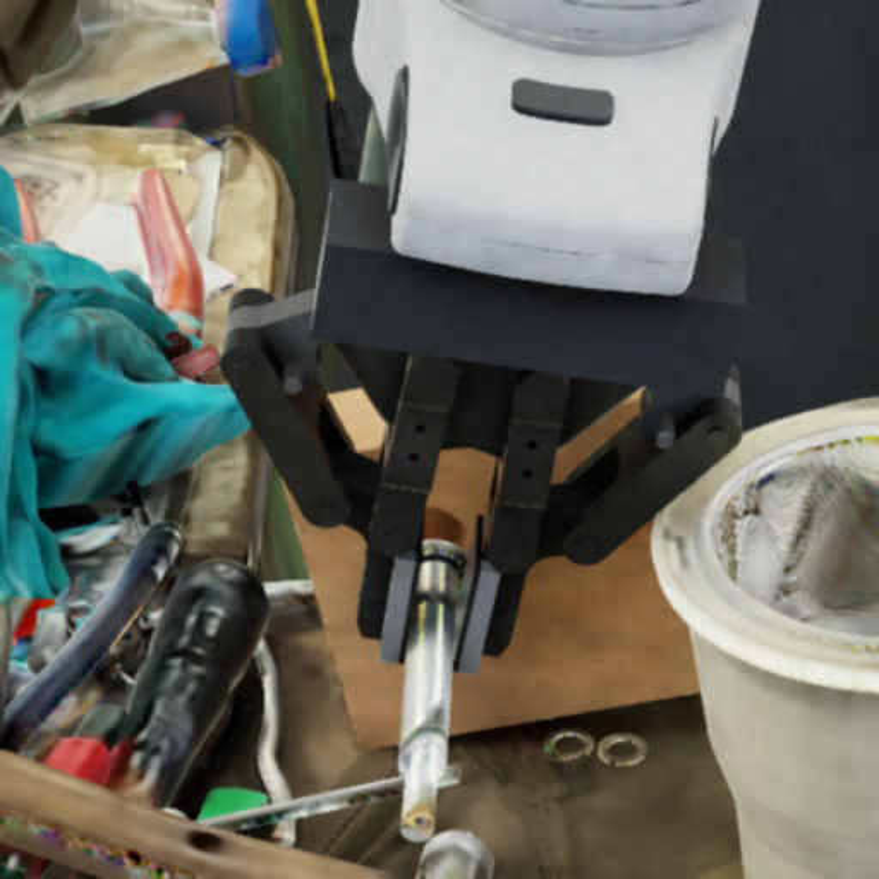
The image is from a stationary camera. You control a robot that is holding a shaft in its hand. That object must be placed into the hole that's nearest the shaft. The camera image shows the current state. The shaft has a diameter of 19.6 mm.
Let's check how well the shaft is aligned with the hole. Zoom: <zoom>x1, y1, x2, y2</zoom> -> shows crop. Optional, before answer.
<zoom>270, 440, 560, 730</zoom>
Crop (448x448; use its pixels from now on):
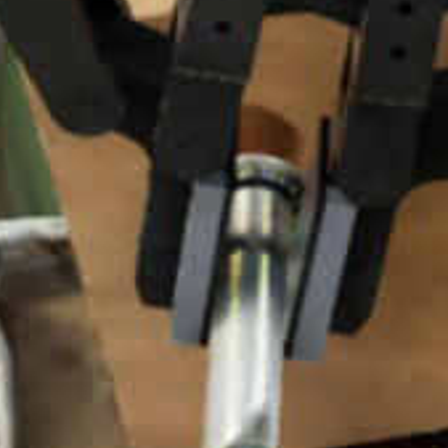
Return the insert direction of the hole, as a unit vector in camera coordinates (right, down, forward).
[0.01, -0.53, 0.85]
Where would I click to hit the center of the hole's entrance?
(239, 161)
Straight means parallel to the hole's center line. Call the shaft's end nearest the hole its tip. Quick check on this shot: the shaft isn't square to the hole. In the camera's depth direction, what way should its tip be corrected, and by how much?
Away from the camera, 8°
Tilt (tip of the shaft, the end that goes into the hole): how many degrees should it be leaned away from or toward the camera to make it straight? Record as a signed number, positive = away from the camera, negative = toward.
8°
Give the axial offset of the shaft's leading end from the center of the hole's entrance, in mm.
10.0 mm
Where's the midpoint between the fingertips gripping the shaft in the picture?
(250, 287)
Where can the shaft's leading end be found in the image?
(256, 193)
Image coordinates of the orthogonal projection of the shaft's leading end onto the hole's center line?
(238, 193)
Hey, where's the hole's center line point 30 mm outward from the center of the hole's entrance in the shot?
(236, 259)
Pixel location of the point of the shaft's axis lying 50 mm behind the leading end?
(242, 397)
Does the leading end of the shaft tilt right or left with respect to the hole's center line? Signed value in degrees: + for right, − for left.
2
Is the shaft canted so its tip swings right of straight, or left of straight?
Right
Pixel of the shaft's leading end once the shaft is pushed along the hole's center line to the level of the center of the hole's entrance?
(257, 161)
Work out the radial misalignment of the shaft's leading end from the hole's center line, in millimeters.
3.1 mm
